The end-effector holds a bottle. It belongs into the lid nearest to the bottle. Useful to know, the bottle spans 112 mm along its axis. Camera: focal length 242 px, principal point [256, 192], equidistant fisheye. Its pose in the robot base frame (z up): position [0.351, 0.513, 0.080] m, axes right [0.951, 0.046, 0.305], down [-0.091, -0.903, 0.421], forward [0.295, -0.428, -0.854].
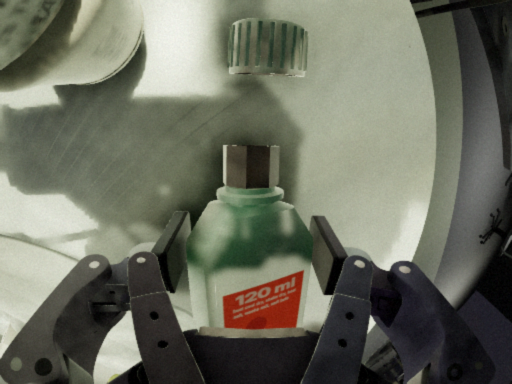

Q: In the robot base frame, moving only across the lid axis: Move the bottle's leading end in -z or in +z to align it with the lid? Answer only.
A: +z
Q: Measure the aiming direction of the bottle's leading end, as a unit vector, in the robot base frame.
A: [0.05, 0.97, -0.23]
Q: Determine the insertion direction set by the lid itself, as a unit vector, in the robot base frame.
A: [0.00, 1.00, 0.00]
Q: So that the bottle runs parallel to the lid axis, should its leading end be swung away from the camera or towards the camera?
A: Towards
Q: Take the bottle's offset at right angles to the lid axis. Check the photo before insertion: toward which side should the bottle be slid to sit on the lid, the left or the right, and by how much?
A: The right, 5.1 mm
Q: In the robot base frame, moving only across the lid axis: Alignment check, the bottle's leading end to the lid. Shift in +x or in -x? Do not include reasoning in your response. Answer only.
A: +x
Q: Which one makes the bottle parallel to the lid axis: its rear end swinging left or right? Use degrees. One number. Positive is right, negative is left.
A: -1
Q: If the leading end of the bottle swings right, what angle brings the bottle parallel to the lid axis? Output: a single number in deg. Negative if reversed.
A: 1
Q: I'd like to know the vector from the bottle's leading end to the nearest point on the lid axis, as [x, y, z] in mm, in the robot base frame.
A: [4.1, 0.0, 3.7]
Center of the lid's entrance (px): [266, 73]
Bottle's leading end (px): [250, 145]
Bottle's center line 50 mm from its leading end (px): [248, 251]
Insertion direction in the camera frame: [0.05, -0.90, -0.43]
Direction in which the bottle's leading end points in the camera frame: [0.03, -0.98, -0.20]
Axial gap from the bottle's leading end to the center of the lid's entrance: 31.1 mm
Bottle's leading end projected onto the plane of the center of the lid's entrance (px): [254, 73]
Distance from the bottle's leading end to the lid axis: 5.5 mm
